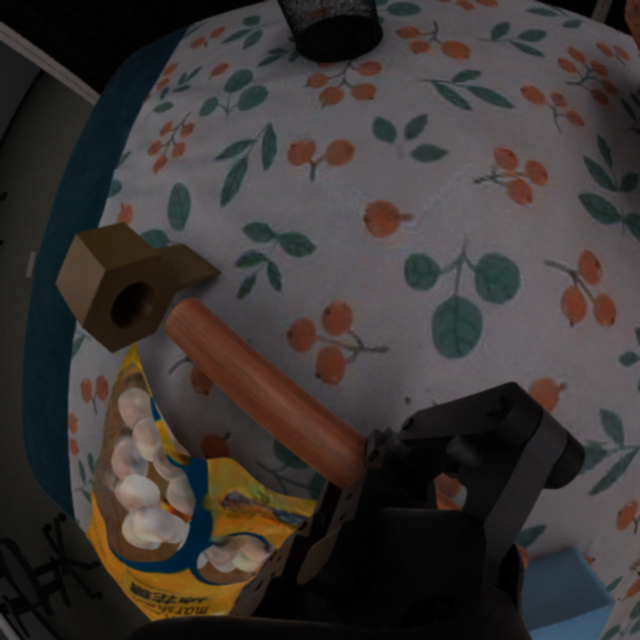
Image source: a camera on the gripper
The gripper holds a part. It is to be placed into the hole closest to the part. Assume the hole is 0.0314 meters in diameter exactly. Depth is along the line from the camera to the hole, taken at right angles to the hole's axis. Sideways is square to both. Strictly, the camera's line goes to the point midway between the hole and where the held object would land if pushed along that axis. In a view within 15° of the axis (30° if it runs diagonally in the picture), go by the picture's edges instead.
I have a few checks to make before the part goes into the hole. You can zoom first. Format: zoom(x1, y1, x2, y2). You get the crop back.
zoom(50, 210, 290, 450)
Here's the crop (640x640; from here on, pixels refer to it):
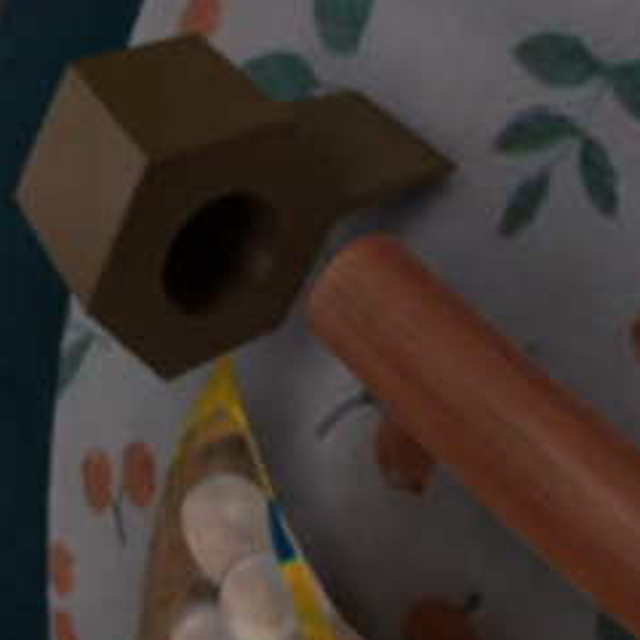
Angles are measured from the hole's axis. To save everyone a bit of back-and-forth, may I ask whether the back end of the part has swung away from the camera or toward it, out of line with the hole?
Away
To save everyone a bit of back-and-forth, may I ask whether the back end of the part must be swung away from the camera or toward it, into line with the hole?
Toward
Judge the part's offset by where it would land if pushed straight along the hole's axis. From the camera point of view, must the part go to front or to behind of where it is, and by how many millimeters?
To front, 2 mm
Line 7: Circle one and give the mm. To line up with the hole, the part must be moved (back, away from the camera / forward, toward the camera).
Forward, toward the camera, 2 mm
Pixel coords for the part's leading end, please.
(353, 282)
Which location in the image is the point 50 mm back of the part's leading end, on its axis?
(530, 445)
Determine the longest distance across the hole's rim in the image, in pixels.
140 px
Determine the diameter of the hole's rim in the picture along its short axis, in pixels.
95 px
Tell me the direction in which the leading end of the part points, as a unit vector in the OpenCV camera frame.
[-0.78, -0.61, 0.15]
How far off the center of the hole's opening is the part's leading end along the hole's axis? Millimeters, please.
30 mm
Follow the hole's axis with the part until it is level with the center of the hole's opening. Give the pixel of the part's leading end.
(275, 208)
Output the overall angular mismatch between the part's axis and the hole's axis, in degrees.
8°
